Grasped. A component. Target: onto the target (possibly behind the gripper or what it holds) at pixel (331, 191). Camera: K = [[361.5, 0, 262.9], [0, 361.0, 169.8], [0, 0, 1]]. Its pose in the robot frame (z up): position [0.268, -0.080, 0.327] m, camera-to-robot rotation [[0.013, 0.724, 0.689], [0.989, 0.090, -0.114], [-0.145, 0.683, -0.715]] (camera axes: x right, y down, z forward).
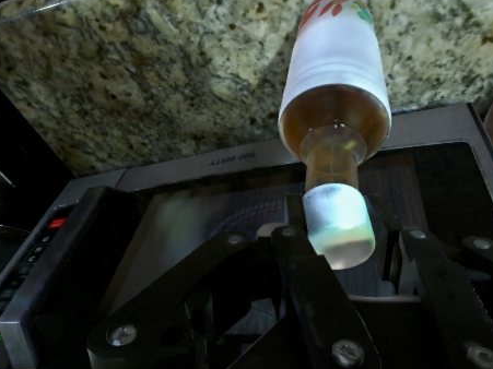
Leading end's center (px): (331, 207)
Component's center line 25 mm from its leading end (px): (338, 252)
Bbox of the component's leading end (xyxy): [298, 183, 364, 228]
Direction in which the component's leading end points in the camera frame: [0.03, -0.66, 0.75]
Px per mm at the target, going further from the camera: 1.4
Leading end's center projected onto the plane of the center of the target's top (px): (331, 191)
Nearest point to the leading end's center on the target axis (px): (331, 207)
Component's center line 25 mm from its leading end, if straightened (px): (330, 253)
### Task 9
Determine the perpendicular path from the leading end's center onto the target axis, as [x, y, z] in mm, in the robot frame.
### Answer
[0.0, -0.1, 0.0]
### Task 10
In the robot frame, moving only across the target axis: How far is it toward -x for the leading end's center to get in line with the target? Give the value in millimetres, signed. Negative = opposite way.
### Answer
0.0
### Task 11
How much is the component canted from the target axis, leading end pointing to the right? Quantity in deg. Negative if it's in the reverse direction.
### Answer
-7
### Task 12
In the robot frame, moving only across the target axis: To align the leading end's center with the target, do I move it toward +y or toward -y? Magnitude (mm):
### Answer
-y, 0.1 mm
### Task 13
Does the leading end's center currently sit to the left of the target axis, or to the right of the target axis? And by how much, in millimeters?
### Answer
Right, 0.1 mm
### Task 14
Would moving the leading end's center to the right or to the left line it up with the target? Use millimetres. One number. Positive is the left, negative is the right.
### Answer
0.1
